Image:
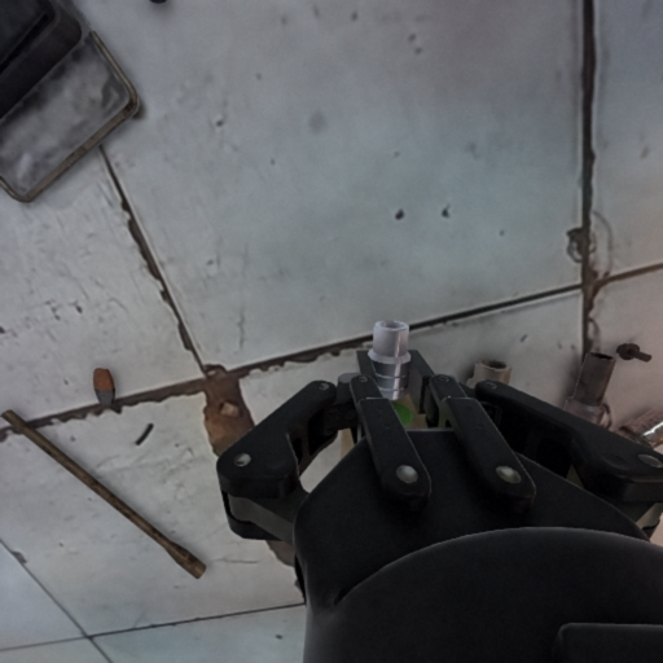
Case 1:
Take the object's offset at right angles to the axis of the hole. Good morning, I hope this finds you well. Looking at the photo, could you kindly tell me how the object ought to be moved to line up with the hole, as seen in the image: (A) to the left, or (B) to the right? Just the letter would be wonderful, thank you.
B

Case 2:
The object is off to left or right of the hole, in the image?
Left

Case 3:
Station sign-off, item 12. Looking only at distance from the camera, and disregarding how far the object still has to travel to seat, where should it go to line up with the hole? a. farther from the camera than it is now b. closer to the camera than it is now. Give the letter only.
a
